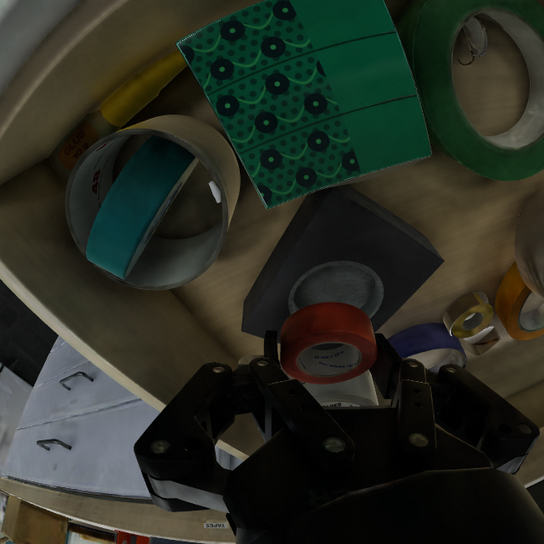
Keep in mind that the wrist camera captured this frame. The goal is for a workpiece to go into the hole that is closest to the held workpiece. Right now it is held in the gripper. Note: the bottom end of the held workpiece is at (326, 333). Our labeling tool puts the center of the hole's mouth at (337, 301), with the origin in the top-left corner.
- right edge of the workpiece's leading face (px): (371, 326)
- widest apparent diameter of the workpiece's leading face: 92 px
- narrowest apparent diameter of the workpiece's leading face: 57 px
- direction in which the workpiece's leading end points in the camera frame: [0.02, -0.76, 0.66]
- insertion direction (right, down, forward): [-0.03, -0.71, 0.70]
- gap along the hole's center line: 0.0185 m
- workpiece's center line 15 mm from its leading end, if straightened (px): (330, 354)
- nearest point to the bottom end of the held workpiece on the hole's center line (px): (342, 323)
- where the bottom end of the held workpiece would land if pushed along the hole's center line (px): (322, 311)
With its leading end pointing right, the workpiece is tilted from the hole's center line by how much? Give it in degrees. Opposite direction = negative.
3
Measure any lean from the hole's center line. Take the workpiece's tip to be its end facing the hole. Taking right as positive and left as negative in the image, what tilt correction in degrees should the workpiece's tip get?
-3°
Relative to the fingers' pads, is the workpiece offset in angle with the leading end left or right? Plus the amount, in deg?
0°
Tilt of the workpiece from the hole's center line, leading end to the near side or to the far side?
near side
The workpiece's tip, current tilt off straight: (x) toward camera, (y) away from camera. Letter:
x
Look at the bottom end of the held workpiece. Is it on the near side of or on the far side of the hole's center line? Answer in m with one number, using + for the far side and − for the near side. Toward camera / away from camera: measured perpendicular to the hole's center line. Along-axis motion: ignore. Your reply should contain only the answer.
0.0060
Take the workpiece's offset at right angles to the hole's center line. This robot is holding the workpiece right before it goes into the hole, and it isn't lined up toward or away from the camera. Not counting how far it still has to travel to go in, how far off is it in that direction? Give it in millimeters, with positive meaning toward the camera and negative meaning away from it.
-6.0 mm
